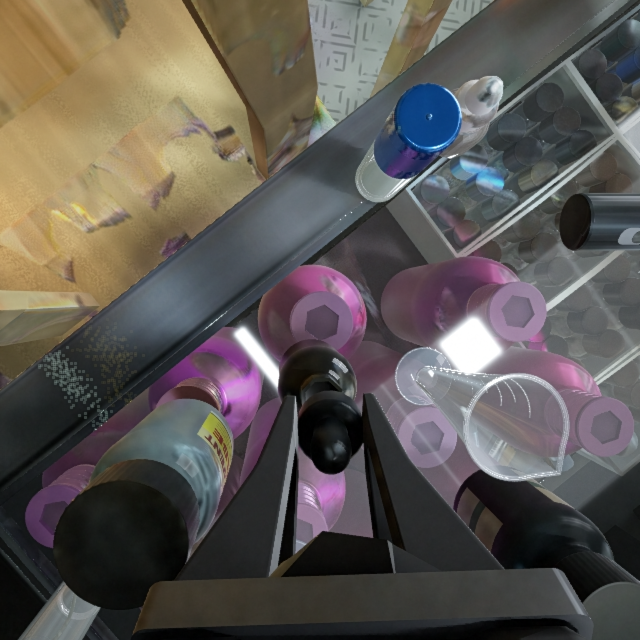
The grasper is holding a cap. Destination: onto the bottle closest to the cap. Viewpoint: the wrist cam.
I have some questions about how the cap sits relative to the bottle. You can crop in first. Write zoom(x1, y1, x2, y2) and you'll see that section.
zoom(280, 360, 400, 480)
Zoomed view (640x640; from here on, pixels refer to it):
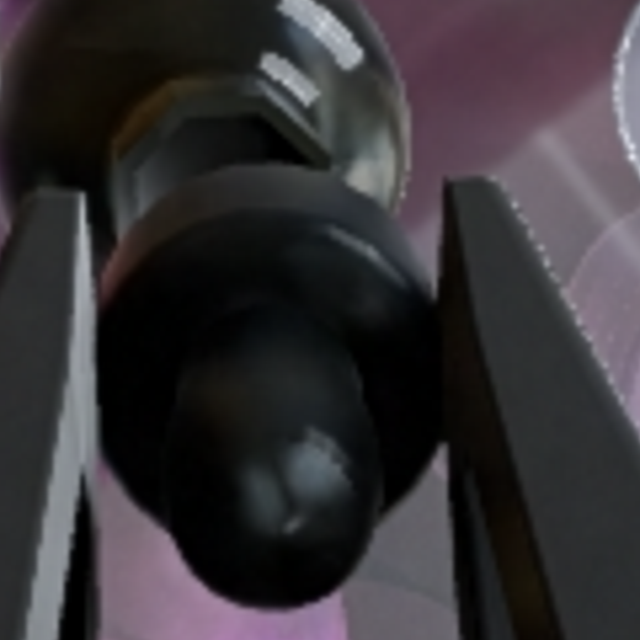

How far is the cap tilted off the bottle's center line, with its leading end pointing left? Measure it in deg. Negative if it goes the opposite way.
-5

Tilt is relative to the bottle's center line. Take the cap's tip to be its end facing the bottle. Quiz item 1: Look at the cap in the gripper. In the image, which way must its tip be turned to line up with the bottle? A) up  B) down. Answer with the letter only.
B

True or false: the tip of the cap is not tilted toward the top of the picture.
False

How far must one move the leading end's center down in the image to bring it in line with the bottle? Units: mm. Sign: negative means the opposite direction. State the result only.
-2
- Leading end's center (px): [266, 327]
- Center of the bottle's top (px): [225, 203]
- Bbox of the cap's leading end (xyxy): [94, 158, 437, 493]
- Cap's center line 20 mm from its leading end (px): [270, 436]
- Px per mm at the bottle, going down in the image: 13.4
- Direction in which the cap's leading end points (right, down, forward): [0.01, -0.11, 0.99]
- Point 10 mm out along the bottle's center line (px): [237, 231]

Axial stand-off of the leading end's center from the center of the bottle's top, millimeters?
Hard to tell when looking along the axis: probably 16 to 38 mm. A look from the side would help.
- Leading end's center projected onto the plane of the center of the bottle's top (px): [228, 232]
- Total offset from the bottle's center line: 2 mm
